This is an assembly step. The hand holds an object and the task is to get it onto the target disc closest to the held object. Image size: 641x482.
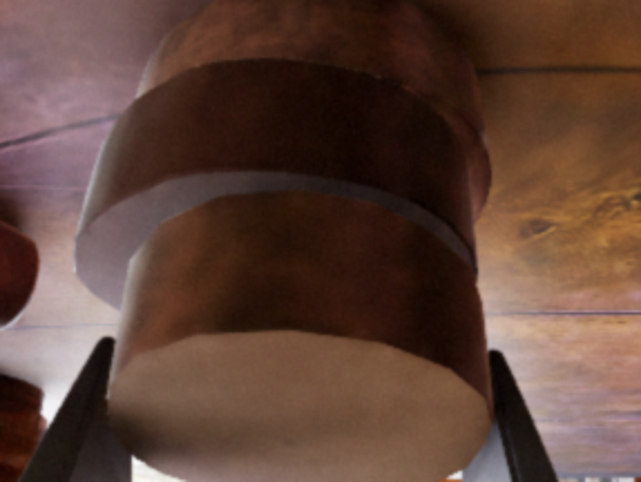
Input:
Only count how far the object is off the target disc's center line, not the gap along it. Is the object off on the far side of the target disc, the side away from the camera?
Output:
No
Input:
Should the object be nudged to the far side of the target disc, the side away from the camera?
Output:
Yes
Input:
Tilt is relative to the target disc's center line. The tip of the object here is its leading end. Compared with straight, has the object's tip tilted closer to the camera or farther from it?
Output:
Farther from the camera.
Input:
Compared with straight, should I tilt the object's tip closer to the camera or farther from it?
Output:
Closer to the camera.
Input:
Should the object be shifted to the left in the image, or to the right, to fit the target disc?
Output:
It should be shifted to the left.
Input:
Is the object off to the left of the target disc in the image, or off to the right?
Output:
It's off to the right.
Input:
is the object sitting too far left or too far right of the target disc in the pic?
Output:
too far right
